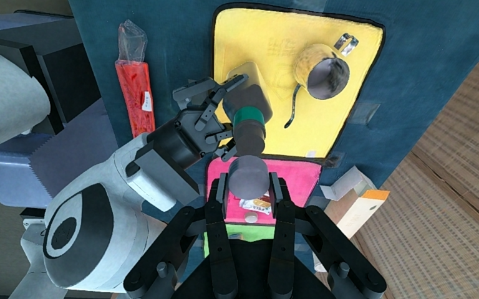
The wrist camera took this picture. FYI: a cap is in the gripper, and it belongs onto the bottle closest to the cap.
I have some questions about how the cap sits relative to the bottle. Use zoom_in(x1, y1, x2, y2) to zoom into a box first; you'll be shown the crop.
zoom_in(180, 100, 280, 200)
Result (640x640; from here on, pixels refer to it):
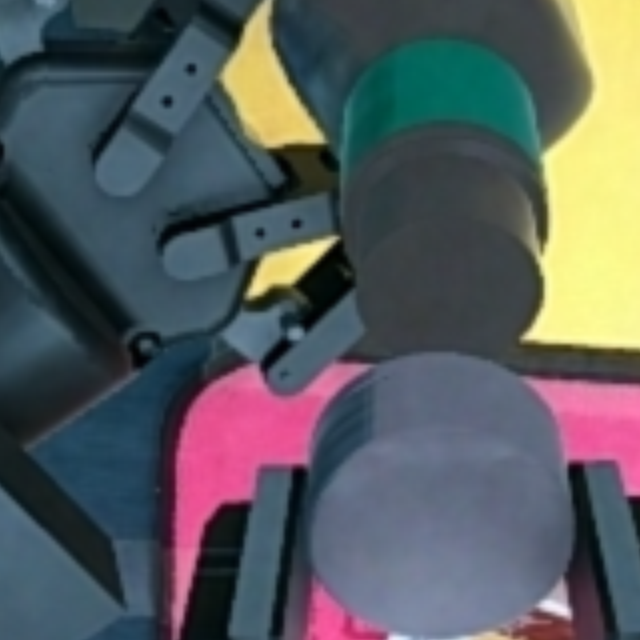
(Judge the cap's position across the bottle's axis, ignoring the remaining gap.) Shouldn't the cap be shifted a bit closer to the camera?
Yes
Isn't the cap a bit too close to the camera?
No
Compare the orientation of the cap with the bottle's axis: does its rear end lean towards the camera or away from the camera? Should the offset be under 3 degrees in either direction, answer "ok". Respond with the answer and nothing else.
Towards
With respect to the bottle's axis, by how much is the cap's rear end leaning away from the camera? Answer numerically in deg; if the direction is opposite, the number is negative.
-7
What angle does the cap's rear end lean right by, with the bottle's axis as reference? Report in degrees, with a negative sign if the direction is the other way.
-1
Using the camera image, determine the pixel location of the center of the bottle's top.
(449, 296)
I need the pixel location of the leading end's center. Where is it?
(435, 458)
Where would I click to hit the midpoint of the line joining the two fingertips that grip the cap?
(438, 535)
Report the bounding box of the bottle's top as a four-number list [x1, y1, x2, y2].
[353, 216, 543, 368]
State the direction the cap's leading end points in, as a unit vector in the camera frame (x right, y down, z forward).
[0.01, -0.51, 0.86]
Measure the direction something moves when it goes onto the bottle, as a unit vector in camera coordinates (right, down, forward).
[-0.01, -0.62, 0.79]
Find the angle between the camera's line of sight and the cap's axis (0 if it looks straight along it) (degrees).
37 degrees
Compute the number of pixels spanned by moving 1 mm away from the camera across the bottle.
4.8
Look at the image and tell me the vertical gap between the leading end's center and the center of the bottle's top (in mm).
27.8 mm
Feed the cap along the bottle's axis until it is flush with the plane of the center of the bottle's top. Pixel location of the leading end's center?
(429, 344)
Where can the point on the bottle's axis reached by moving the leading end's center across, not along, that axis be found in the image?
(458, 408)
